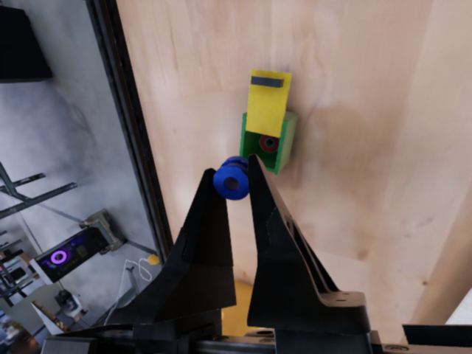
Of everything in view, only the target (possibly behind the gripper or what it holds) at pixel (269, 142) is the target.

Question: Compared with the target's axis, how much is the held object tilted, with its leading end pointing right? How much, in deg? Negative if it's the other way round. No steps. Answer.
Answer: -11
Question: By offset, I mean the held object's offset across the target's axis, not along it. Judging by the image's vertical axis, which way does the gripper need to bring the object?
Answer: Down
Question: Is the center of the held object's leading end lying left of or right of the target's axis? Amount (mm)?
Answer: 5.7 mm right
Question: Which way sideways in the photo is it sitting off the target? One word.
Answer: right
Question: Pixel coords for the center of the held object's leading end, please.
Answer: [238, 172]
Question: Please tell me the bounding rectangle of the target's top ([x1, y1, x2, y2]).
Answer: [258, 131, 280, 153]
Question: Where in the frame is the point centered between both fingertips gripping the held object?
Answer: [233, 164]
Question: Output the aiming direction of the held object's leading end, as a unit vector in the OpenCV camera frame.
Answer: [0.27, -0.45, 0.85]
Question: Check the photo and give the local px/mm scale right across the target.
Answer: 1.1
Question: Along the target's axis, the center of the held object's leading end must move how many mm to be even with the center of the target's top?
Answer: 70.4 mm
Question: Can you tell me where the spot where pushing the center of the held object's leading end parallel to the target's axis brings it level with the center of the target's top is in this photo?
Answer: [276, 139]
